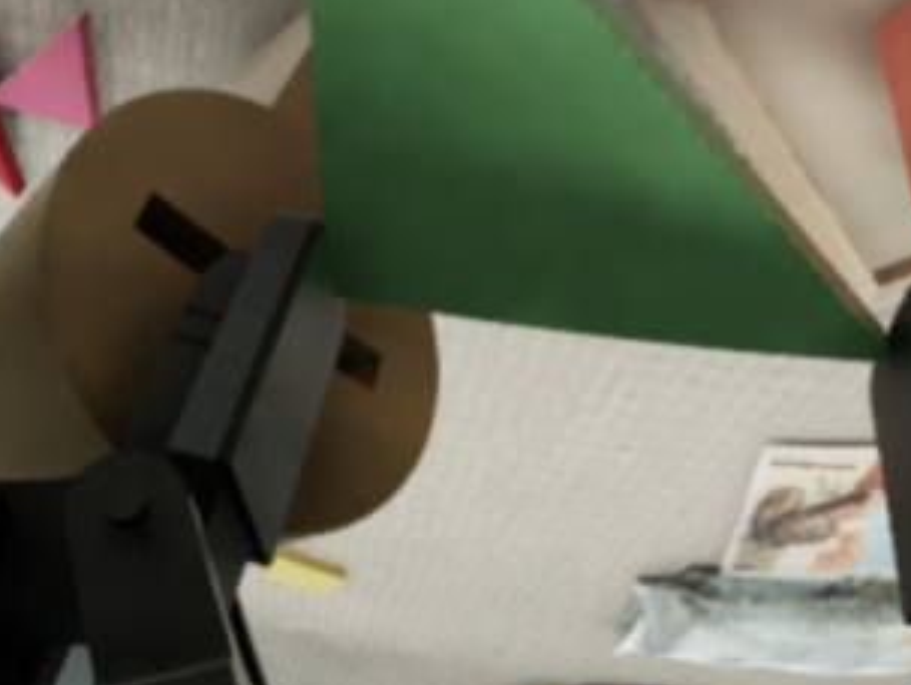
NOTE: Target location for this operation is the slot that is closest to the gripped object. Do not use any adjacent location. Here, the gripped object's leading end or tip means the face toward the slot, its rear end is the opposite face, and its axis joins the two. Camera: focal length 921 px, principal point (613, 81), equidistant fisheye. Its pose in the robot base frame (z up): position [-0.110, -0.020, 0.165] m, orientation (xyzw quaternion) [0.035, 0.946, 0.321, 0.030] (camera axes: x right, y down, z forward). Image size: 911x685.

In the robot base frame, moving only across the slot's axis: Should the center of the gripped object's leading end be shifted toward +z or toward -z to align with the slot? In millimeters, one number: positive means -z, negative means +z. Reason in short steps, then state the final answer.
Move toward the bottom of the picture ≈ -3.0 mm, along [-0.49, 0.71, 0.51]
Move further from the camera ≈ 2.6 mm, along [-0.29, 0.42, -0.86]
z: -3.0 × 0.51 + 2.6 × -0.86 = -3.8 mm
Answer: 3.8

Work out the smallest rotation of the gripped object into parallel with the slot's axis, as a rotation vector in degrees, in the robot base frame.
[-2, 2, 2]

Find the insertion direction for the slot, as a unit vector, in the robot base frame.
[0.83, 0.56, 0.00]

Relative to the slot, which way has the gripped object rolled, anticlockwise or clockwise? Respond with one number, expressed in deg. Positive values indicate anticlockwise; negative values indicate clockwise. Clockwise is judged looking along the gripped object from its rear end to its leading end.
-4

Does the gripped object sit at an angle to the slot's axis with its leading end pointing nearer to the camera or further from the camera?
Nearer

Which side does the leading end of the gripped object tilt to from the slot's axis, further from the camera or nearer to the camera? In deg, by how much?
Nearer, 3 degrees

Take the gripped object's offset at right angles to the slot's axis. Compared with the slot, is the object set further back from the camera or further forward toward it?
Further forward

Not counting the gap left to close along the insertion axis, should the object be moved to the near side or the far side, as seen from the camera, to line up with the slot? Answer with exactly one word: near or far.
far

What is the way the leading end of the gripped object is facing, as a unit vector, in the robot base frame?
[0.84, 0.54, 0.05]

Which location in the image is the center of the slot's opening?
(264, 297)

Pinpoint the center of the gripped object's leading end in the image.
(336, 279)

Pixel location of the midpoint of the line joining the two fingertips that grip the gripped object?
(618, 302)

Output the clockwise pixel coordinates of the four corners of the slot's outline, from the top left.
(152, 190), (382, 355), (373, 392), (133, 226)

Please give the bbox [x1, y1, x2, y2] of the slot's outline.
[133, 190, 382, 392]

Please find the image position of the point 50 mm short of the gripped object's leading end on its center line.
(657, 86)

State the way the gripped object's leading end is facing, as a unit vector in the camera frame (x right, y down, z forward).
[-0.79, 0.49, 0.35]

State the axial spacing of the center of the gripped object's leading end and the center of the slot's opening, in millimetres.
17.2 mm

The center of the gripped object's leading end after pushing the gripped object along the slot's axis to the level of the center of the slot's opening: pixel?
(264, 323)
